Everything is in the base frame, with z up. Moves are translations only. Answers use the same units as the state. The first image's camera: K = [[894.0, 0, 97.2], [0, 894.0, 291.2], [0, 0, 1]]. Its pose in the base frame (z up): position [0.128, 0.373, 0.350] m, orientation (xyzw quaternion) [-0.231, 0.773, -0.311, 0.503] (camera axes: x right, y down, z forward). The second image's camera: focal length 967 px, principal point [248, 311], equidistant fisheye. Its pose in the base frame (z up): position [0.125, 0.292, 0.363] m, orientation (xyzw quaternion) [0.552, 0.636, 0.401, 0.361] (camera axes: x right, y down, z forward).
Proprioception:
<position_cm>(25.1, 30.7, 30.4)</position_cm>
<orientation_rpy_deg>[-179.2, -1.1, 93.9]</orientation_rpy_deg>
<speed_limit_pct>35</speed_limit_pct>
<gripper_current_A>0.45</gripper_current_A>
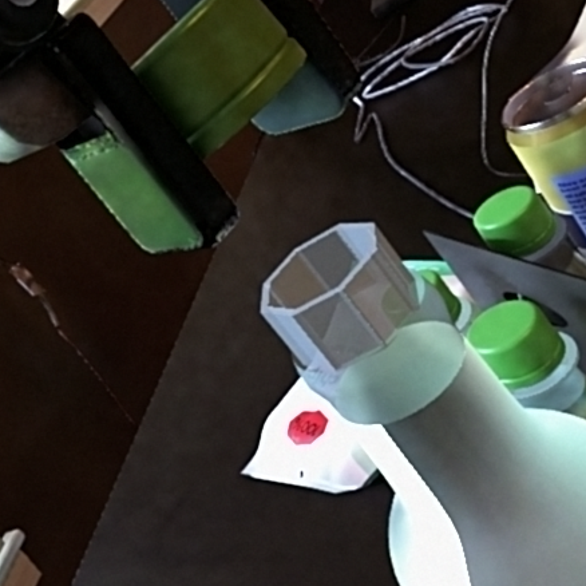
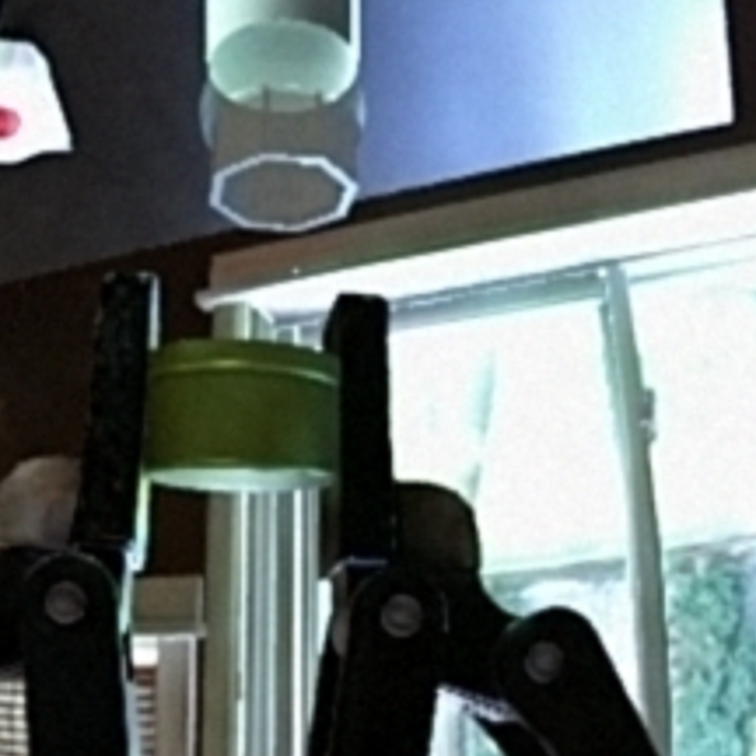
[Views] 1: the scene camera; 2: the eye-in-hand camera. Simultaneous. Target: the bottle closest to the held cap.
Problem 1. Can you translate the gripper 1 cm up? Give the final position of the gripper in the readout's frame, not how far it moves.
(25.1, 30.7, 31.4)

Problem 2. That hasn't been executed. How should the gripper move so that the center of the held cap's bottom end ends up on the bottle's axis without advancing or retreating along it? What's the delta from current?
(-0.1, 0.5, 0.0)
